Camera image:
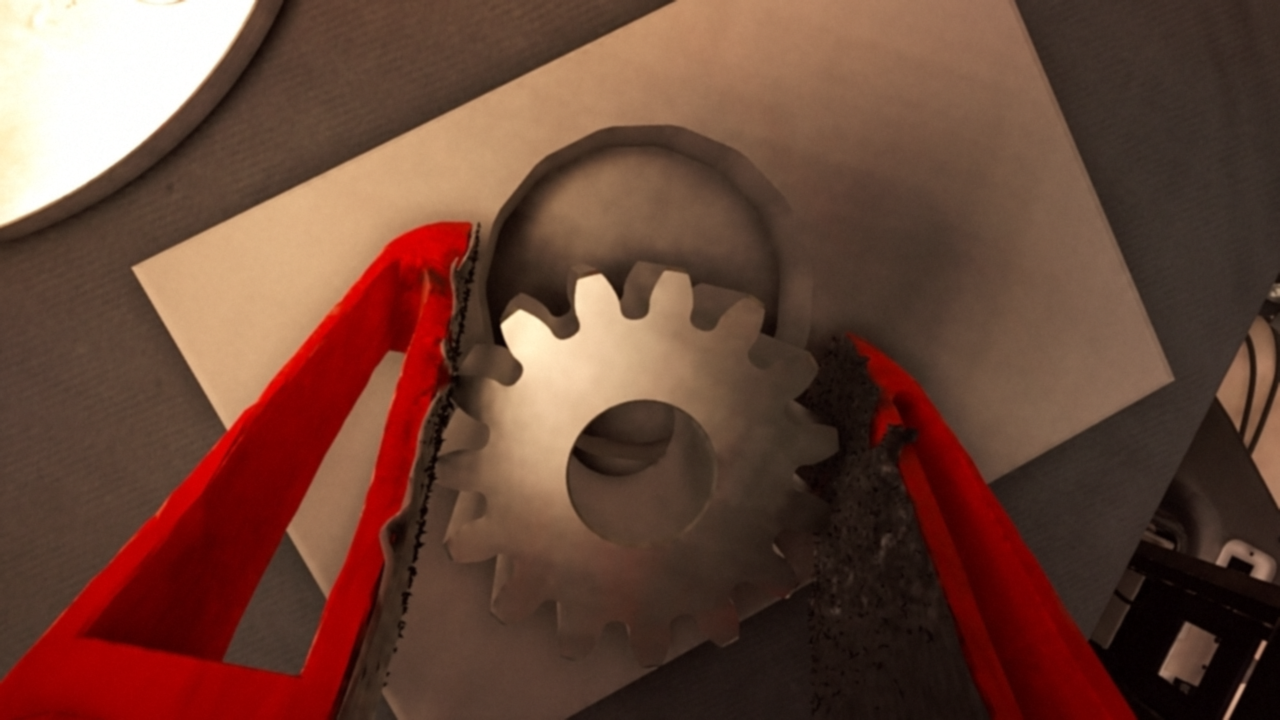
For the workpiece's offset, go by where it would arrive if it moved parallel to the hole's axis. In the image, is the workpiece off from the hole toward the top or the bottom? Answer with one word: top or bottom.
bottom

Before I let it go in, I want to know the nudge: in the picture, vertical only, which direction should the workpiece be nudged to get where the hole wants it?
Up

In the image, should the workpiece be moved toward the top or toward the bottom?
Top

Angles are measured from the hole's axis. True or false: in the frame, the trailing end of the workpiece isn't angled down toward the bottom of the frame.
False

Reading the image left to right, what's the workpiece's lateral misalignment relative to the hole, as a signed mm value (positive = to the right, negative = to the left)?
-4.4 mm
